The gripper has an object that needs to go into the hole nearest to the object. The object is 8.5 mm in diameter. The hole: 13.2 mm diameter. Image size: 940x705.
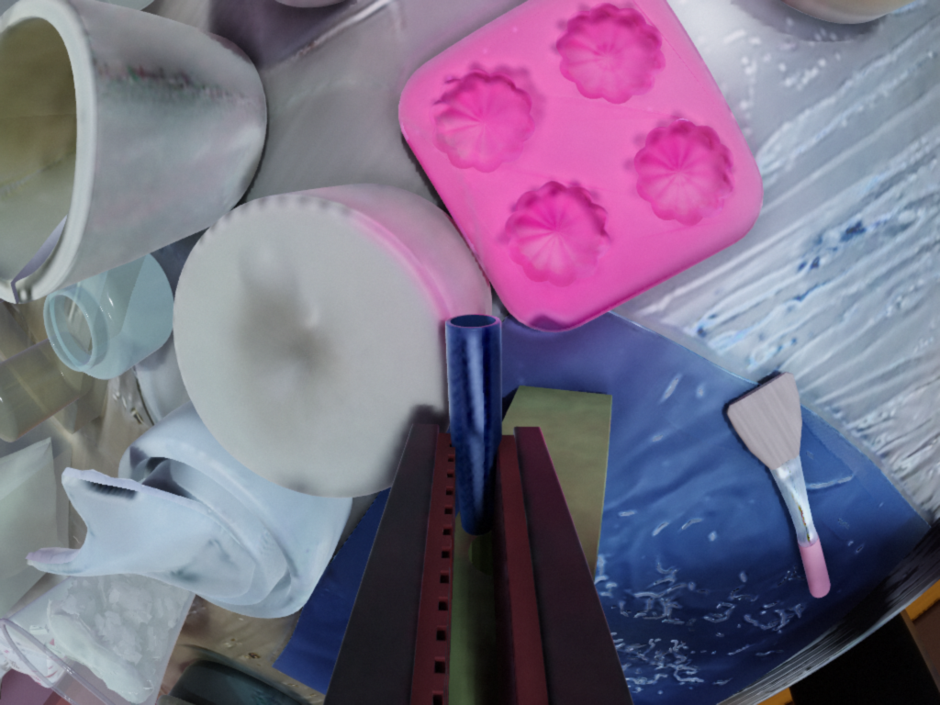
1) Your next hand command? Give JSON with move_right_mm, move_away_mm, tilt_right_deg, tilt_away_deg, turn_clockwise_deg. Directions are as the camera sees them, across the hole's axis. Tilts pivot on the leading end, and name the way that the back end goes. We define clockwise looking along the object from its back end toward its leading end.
{"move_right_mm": 4.7, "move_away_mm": -1.9, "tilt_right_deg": 1, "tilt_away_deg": -3, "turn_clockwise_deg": 0}
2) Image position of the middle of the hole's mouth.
[503, 552]
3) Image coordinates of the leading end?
[478, 528]
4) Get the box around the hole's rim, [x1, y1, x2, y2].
[468, 529, 537, 577]
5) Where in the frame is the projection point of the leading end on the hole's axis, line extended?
[503, 535]
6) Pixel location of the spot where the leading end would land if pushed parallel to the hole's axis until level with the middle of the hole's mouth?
[478, 545]
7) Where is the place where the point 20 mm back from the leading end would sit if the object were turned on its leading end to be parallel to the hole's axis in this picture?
[477, 439]
